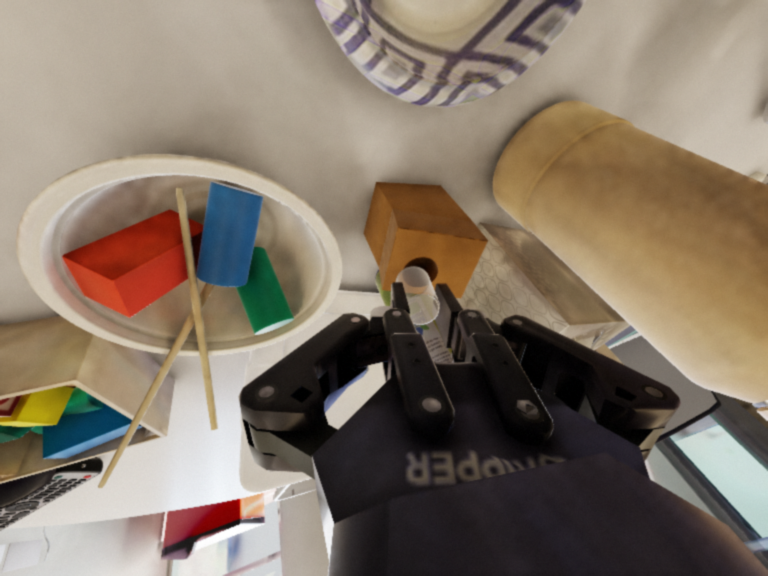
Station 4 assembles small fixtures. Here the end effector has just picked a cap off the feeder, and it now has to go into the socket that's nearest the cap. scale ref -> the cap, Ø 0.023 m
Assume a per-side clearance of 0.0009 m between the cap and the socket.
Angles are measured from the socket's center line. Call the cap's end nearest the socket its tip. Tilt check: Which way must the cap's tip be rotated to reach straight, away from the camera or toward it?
The tip must be rotated 11° toward the camera.
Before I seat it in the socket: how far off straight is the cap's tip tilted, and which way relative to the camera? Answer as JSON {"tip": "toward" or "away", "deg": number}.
{"tip": "away", "deg": 11}
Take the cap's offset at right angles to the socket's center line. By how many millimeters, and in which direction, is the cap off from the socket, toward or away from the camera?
2 mm away from the camera
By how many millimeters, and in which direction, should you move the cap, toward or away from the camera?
2 mm toward the camera
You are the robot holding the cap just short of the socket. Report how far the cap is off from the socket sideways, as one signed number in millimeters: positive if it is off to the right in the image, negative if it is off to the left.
-7 mm
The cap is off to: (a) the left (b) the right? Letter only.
a
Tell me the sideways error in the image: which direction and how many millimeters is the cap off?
Left, 7 mm
